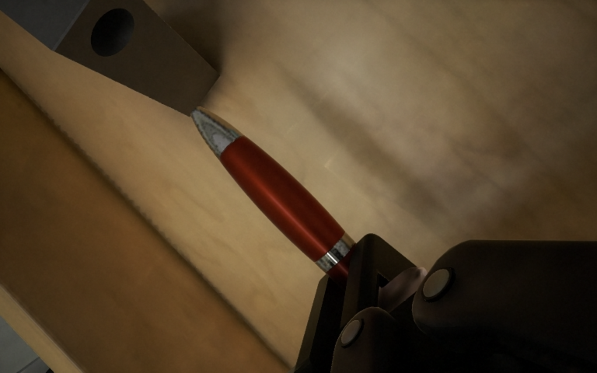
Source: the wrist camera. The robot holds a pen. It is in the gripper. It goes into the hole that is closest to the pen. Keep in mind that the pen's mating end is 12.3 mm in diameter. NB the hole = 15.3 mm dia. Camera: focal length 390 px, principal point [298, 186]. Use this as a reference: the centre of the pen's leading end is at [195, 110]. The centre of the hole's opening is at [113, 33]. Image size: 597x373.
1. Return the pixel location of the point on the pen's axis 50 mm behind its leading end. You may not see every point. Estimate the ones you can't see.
[320, 240]

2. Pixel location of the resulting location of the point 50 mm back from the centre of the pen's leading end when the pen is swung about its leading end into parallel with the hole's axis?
[338, 220]

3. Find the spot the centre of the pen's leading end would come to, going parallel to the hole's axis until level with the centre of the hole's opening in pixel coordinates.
[106, 42]

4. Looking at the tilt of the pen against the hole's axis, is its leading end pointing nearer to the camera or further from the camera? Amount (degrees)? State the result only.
nearer, 0.1°

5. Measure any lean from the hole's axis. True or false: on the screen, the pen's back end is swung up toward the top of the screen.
False

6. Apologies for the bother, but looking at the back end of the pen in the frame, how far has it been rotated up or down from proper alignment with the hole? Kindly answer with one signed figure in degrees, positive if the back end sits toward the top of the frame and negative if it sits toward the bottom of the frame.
-8.0°
